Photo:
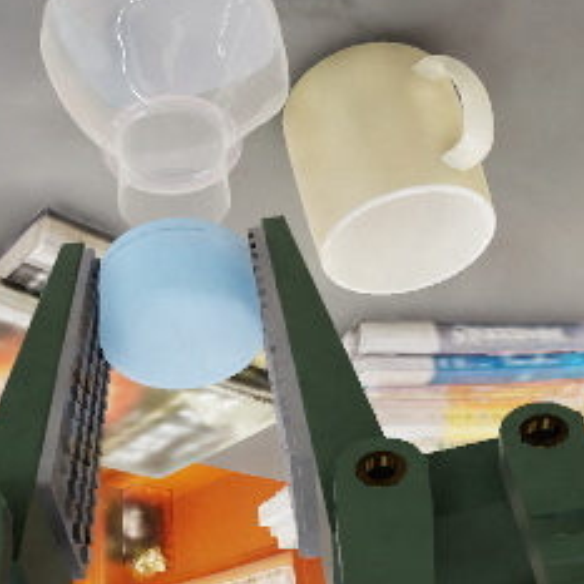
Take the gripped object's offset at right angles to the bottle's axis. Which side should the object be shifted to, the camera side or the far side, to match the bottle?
The far side, 3.6 mm.
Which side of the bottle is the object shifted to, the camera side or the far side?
The camera side, 3.6 mm.
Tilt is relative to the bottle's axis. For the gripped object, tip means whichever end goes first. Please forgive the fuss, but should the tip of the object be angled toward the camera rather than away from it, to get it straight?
Yes
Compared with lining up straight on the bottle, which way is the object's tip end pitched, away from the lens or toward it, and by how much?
Away from the lens, 9.1°
